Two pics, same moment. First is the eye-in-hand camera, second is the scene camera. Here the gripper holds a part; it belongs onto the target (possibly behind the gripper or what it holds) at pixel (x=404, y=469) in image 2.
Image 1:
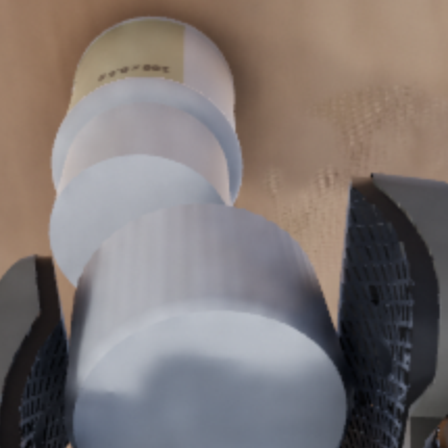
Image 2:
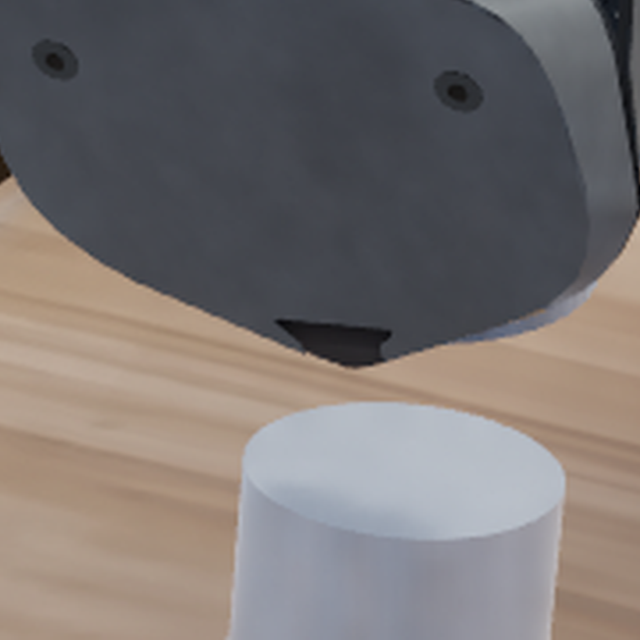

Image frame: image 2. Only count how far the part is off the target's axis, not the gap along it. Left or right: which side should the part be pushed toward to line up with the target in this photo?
right
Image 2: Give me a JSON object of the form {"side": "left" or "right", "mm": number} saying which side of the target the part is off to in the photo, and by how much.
{"side": "left", "mm": 1.4}
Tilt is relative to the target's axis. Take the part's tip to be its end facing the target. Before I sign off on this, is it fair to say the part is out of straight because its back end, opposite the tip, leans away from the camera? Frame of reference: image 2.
No
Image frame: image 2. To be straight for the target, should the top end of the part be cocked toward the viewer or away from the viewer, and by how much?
Away from the viewer, 4°
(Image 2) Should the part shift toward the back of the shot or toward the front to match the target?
Toward the back
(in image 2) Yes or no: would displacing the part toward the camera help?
No
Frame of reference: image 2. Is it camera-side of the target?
Yes.
